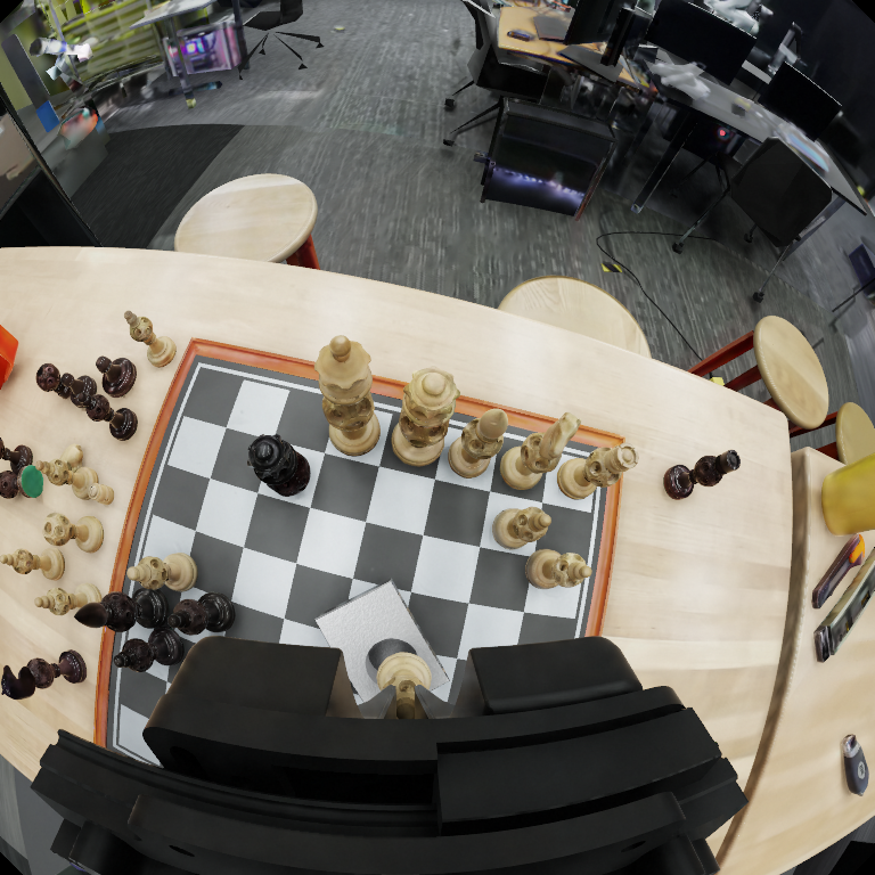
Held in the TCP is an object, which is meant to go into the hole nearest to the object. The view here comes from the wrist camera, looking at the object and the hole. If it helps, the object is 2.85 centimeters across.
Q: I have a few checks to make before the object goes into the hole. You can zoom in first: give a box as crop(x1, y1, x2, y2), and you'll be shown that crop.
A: crop(310, 630, 460, 780)
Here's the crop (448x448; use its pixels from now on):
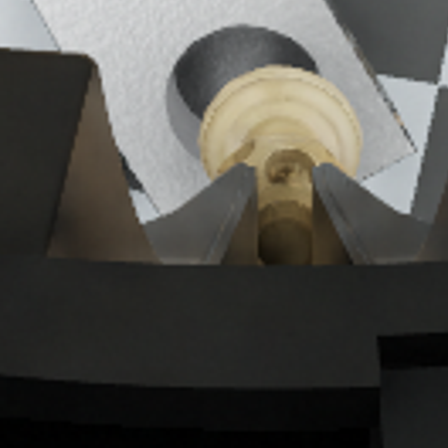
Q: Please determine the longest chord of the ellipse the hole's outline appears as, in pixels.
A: 162 px
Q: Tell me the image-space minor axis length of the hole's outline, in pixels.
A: 151 px
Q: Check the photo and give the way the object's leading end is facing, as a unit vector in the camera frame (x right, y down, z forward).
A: [-0.09, 0.36, 0.93]
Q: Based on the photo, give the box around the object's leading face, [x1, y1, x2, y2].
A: [199, 65, 361, 217]
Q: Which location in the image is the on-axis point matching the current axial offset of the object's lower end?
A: (245, 122)
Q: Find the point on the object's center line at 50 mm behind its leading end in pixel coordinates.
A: (283, 214)
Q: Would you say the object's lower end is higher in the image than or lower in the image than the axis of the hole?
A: Lower
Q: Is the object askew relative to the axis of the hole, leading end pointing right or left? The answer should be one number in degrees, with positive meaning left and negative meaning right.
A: -1
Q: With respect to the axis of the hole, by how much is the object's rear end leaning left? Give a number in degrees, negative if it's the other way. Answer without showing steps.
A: 1
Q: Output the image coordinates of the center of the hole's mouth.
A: (245, 102)
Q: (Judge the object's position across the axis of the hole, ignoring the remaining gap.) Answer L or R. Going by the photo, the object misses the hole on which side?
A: R
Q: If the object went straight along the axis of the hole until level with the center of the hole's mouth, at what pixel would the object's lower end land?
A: (277, 121)
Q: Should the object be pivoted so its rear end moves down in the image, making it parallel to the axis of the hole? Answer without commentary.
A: Yes
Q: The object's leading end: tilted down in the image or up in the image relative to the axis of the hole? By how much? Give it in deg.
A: Down, 4°
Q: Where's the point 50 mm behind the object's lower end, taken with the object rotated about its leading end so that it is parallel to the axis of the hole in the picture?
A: (291, 236)
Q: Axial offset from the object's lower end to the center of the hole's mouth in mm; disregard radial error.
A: Hard to tell from nearly end-on: probably 0 to 24 mm. A side view would settle it.
